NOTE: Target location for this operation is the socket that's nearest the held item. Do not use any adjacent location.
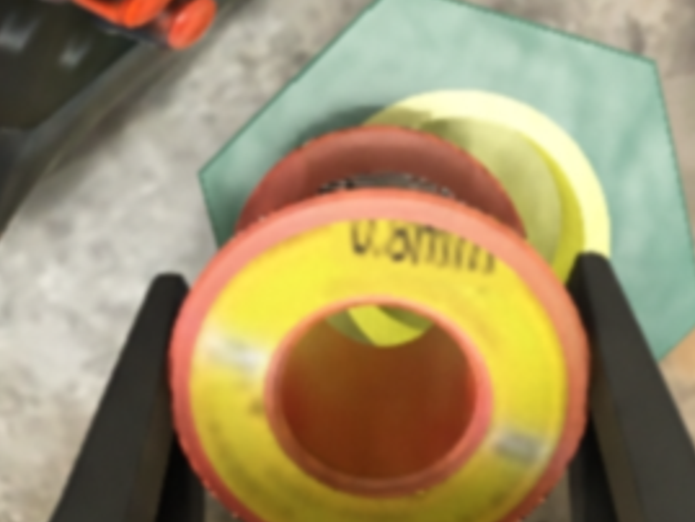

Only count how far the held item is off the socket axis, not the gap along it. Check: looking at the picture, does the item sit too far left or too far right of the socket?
Too far left
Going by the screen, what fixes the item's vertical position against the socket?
Bring it lower
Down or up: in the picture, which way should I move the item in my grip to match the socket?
down
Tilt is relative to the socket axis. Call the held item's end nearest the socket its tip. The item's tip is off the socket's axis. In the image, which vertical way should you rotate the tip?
Down
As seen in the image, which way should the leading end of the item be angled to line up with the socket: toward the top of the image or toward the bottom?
bottom
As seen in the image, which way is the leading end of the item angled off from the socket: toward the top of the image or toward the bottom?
top
